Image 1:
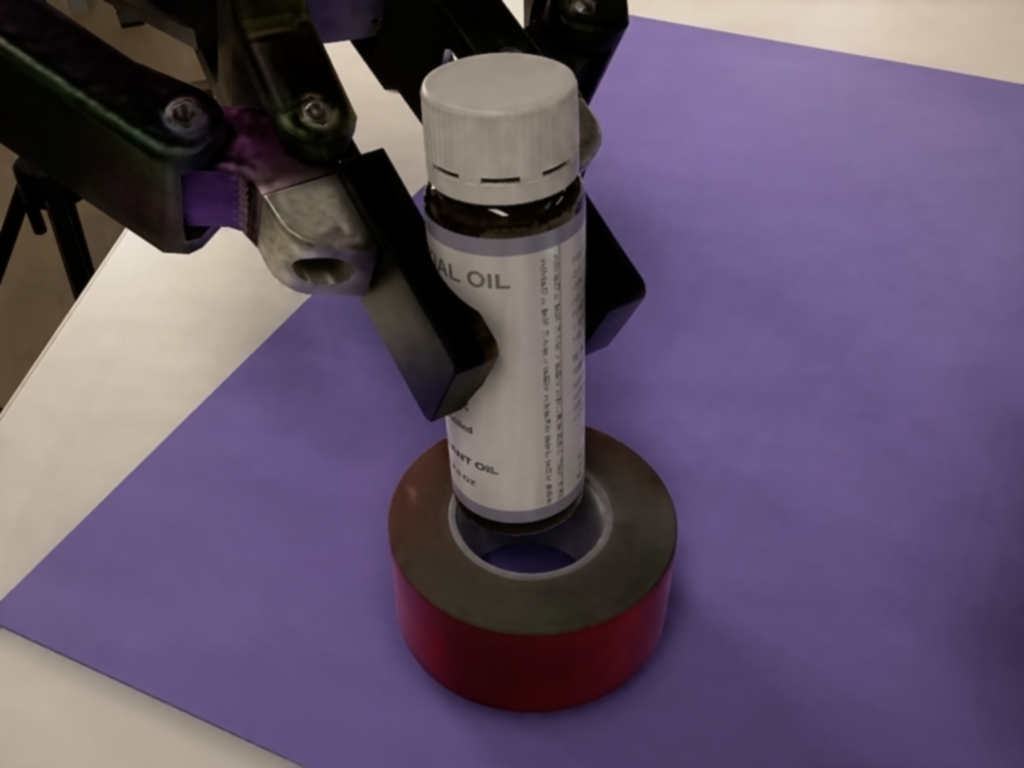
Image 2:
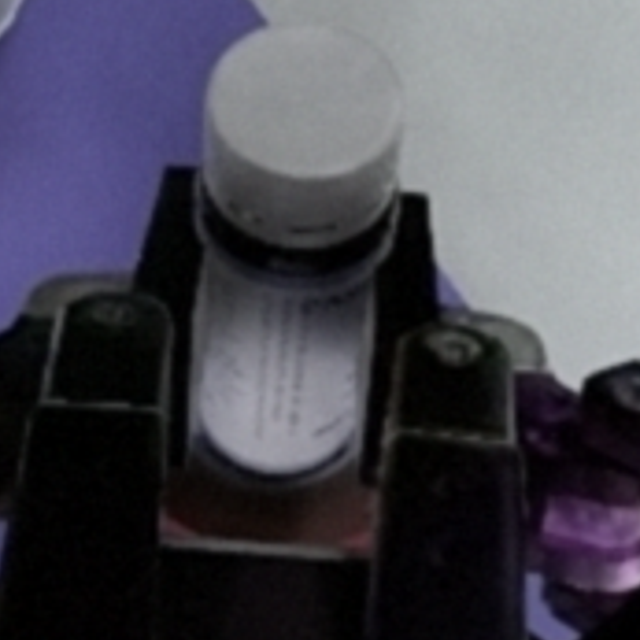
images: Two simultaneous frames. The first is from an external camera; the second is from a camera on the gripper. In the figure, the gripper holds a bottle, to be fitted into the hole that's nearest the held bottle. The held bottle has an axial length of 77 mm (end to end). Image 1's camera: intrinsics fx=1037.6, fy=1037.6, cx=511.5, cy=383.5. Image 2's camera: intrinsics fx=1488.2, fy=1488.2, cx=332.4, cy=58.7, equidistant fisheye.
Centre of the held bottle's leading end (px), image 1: [518, 491]
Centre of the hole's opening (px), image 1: [529, 512]
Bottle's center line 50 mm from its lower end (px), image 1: [507, 251]
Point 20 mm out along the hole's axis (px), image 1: [530, 432]
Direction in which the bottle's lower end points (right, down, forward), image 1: [0.04, 0.79, 0.62]
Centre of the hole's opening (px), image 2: [277, 400]
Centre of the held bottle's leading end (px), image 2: [277, 411]
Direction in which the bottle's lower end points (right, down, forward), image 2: [-0.07, 0.63, 0.77]
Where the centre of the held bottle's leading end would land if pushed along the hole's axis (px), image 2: [276, 419]
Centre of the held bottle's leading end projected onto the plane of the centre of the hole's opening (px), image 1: [518, 501]
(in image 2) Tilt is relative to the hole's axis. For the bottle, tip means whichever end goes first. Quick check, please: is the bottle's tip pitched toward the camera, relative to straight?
No
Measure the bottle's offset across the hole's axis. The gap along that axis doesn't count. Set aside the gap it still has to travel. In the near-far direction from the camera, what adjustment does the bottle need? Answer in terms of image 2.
Move it farther from the camera.
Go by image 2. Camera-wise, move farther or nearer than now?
Farther
